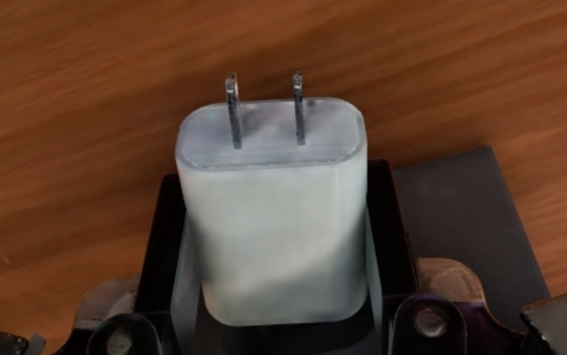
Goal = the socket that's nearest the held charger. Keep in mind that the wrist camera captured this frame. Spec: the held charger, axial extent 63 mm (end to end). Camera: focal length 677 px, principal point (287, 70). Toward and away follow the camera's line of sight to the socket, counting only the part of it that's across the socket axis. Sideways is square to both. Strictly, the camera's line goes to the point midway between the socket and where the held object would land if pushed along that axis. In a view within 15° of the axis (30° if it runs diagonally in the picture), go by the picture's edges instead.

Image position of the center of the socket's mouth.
(297, 313)
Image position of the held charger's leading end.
(285, 284)
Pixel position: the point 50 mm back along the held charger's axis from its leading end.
(269, 121)
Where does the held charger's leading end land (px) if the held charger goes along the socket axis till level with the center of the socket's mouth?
(296, 303)
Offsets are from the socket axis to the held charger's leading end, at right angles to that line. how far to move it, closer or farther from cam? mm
closer, 2.7 mm
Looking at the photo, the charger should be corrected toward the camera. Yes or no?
Yes
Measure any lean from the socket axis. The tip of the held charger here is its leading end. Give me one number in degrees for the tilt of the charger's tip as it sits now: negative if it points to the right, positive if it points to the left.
+14°
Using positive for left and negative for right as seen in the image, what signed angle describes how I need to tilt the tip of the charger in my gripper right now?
-14°
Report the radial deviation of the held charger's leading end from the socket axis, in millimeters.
2.8 mm
